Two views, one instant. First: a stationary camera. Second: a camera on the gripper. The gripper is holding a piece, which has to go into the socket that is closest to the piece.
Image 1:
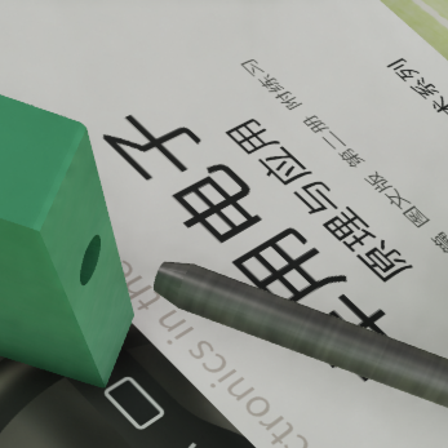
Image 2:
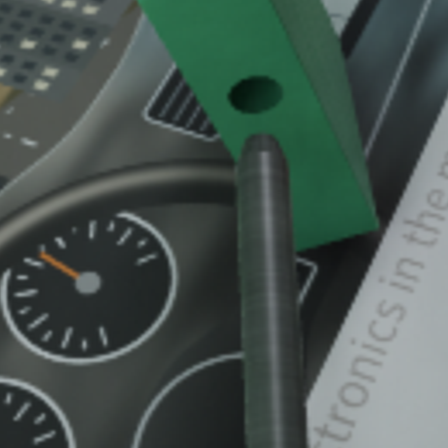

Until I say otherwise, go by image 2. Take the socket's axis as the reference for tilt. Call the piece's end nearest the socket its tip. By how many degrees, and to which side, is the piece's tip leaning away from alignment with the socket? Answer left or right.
4 degrees, right

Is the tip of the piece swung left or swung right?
It's swung right.

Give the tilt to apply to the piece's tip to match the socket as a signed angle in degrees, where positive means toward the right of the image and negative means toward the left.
-4°

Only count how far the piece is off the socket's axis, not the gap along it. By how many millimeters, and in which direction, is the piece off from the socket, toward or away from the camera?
1.7 mm toward the camera
